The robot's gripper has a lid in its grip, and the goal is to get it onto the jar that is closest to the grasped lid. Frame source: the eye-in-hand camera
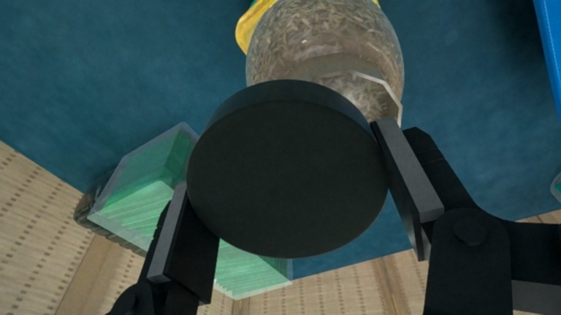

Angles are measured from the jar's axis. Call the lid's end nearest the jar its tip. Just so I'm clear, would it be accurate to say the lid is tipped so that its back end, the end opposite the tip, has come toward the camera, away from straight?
Yes

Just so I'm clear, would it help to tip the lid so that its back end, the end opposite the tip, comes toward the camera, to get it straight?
No

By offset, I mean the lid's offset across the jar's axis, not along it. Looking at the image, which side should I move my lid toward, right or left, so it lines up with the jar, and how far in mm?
Right, 20.4 mm

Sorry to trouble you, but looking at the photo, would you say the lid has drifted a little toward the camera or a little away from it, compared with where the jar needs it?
toward
